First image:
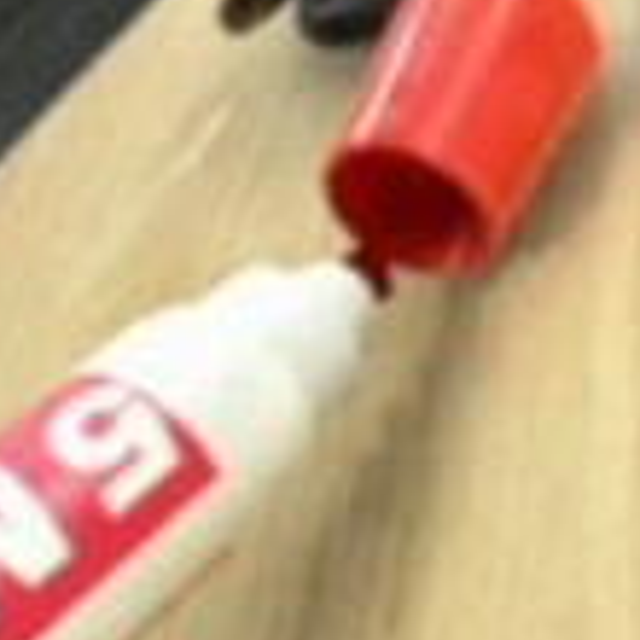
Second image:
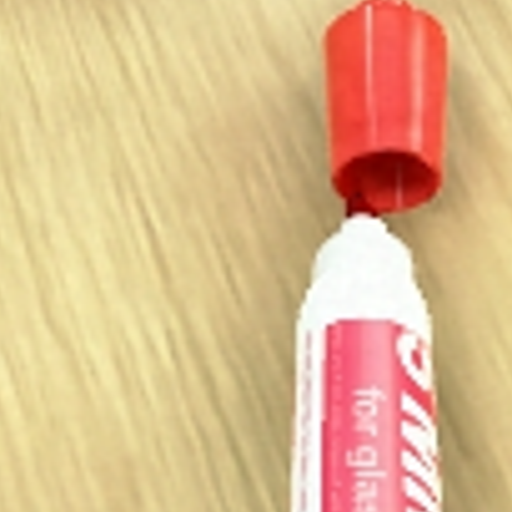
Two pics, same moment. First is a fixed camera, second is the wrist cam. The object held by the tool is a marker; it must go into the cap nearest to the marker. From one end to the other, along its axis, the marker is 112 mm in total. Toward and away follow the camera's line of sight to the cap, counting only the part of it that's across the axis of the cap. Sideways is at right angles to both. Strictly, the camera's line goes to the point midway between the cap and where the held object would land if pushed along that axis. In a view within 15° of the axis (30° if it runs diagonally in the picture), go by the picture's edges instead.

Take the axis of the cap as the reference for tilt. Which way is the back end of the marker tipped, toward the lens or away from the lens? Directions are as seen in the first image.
Toward the lens

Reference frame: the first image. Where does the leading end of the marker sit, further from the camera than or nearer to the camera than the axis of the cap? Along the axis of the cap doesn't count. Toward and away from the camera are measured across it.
Further

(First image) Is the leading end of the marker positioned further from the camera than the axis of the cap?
Yes

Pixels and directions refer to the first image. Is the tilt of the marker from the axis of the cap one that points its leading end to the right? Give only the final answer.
Yes

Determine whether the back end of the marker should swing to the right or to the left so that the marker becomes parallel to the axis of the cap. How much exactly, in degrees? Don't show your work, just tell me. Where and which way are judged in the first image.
14.3 degrees right
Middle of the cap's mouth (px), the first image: (405, 211)
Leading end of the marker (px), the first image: (380, 254)
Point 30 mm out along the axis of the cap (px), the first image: (241, 502)
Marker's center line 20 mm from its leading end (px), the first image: (227, 387)
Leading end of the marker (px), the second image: (357, 199)
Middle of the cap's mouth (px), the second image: (386, 182)
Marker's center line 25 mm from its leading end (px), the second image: (358, 329)
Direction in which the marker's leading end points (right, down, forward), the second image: [-0.04, -0.71, 0.70]
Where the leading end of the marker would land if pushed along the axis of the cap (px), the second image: (357, 188)
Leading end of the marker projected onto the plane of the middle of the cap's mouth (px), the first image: (388, 239)

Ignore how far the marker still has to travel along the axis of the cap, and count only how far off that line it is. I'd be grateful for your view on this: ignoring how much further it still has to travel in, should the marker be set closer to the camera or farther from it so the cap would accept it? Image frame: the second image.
closer

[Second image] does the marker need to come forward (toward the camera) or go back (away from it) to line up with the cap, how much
forward, 1.5 mm
